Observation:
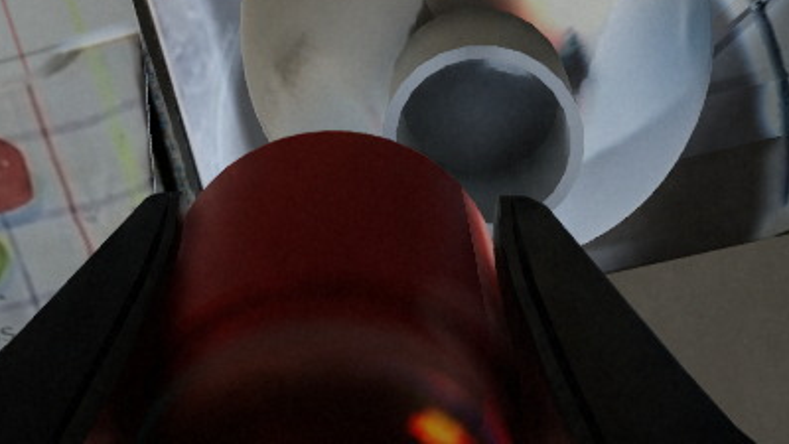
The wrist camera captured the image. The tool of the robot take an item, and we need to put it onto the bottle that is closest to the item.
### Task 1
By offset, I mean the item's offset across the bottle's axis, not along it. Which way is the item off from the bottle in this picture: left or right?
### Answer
left

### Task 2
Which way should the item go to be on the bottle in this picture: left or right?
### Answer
right

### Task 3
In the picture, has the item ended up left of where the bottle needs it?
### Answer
Yes

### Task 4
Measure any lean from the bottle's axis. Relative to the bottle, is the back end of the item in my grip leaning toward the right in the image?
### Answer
Yes

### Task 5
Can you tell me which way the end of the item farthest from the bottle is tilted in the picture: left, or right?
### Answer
Right

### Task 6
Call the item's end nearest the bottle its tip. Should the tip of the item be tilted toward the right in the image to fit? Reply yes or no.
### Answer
yes

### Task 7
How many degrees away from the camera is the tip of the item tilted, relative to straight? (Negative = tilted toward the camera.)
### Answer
-5°

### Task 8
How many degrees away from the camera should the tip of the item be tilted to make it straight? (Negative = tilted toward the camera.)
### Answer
5°

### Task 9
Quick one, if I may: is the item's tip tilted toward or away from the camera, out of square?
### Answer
Toward

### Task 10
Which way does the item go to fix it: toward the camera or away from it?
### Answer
Toward the camera, 2.0 mm.

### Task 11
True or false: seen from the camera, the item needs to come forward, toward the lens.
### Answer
True

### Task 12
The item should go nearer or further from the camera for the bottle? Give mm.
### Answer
Nearer, 2.0 mm.
